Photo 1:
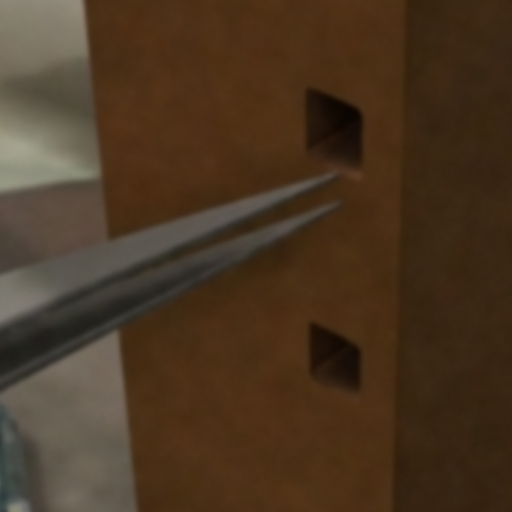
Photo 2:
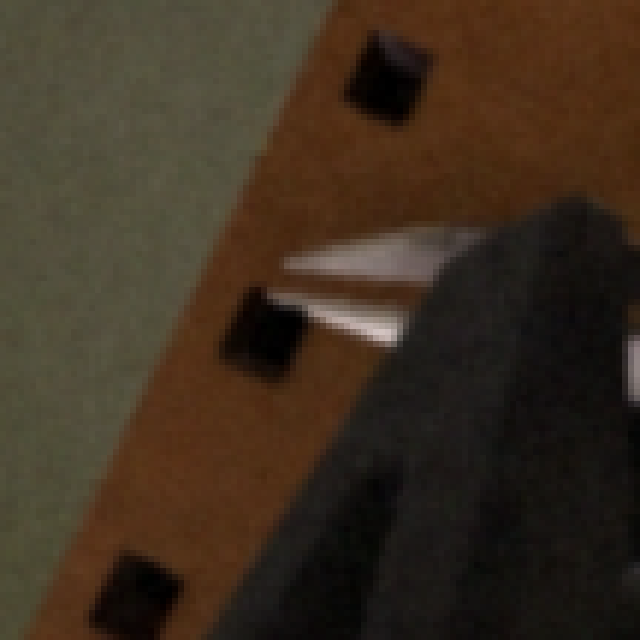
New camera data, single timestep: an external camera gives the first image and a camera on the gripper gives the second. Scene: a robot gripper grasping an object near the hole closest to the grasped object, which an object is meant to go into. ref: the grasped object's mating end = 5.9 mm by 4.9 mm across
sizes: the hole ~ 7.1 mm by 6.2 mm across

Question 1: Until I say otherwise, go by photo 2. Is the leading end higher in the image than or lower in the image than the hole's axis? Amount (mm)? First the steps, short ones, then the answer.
Leading end at (275, 280), hole at (264, 335)
Gap along the axis ≈ 0.6 mm
Pushed straight in, it lands at (276, 280)
Its miss has a component of 55.3 px up in the image
Scale that way ≈ 11.81 px/mm
Offset = 55.3 / 11.81 = 4.7 mm
Answer: higher, 4.7 mm

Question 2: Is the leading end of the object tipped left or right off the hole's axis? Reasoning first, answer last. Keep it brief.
Leading end at (275, 280)
30 mm back along its center line: (399, 293)
If it were straight, that would be at (232, 273)
The difference has a component of 164.4 px right
At about 14.21 px/mm, that's 164.4 / 14.21 = 11.6 mm
Its tail end leans asin(11.6 / 30) = 23° that way, so its leading end points left
Answer: left

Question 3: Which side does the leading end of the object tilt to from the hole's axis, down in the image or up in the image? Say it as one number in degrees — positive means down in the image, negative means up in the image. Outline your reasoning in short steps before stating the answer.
Leading end at (275, 280)
30 mm back along its center line: (399, 293)
If it were straight, that would be at (232, 273)
The difference has a component of 19.3 px down in the image
At about 14.44 px/mm, that's 19.3 / 14.44 = 1.3 mm
Its tail end leans asin(1.3 / 30) = 2° that way, so its leading end points up in the image
Answer: -2
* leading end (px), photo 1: (339, 189)
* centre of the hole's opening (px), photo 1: (333, 134)
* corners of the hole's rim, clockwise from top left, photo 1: (305, 84), (362, 109), (362, 183), (306, 157)
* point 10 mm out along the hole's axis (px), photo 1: (252, 185)
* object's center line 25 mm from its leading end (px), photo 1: (63, 304)
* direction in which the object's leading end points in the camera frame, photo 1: [0.87, -0.38, 0.32]
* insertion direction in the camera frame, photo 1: [0.63, -0.46, 0.63]
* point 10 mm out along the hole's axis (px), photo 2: (250, 337)
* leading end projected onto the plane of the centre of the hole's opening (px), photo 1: (344, 186)
